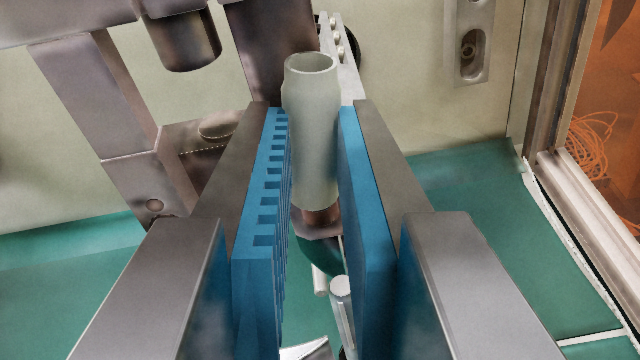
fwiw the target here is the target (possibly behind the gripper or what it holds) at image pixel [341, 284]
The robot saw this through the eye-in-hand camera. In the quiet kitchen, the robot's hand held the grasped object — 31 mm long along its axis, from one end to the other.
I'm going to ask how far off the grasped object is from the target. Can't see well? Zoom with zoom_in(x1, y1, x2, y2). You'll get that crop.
zoom_in(230, 30, 530, 330)
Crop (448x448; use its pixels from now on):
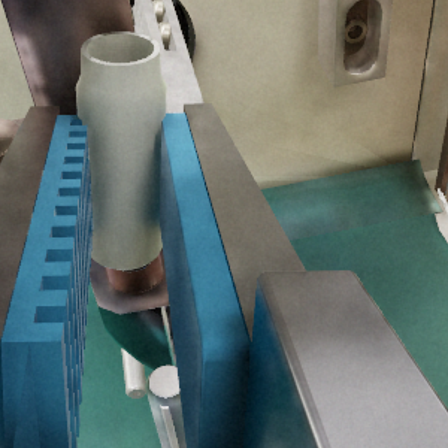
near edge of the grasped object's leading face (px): (130, 271)
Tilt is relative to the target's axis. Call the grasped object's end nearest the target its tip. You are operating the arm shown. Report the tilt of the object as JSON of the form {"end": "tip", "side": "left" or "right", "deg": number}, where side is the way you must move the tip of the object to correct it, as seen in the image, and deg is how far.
{"end": "tip", "side": "right", "deg": 10}
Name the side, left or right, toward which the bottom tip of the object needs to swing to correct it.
right
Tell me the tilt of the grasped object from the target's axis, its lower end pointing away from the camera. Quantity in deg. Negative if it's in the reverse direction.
-3
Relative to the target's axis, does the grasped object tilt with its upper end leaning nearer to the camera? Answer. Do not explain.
no
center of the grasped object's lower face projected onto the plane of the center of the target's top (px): (150, 348)
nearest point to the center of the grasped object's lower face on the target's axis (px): (142, 279)
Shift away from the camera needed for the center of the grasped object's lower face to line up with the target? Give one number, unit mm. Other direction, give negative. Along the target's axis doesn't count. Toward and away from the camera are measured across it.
-7
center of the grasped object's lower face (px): (124, 246)
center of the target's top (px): (166, 380)
